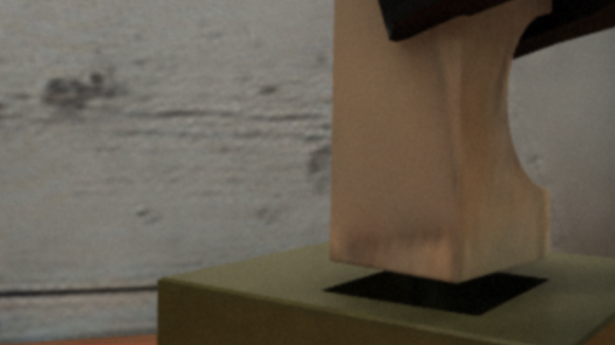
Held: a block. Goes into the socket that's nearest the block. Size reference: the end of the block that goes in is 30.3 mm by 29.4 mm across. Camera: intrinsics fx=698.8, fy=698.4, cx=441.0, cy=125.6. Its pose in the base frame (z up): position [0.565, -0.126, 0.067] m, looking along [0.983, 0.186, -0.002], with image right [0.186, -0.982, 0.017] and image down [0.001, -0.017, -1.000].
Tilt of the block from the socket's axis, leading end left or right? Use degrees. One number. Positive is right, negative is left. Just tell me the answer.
0
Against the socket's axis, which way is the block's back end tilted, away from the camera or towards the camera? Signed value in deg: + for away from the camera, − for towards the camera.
0
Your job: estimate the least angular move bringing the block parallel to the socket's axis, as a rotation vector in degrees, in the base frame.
[0, 0, 0]
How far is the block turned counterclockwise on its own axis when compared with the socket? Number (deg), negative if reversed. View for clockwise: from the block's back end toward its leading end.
-9
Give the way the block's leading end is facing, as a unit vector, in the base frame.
[0.00, -0.01, -1.00]
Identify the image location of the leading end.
[441, 259]
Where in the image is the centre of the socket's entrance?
[440, 284]
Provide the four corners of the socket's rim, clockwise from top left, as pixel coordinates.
[319, 290], [414, 261], [550, 279], [476, 317]
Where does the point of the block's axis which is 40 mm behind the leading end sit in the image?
[443, 47]
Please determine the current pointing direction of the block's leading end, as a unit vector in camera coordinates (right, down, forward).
[-0.01, 1.00, 0.00]
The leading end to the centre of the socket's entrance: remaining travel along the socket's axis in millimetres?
5 mm
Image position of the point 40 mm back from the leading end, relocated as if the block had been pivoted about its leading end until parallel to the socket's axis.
[445, 47]
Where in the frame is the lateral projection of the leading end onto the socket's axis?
[440, 260]
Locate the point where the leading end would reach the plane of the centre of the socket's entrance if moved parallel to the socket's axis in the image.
[441, 284]
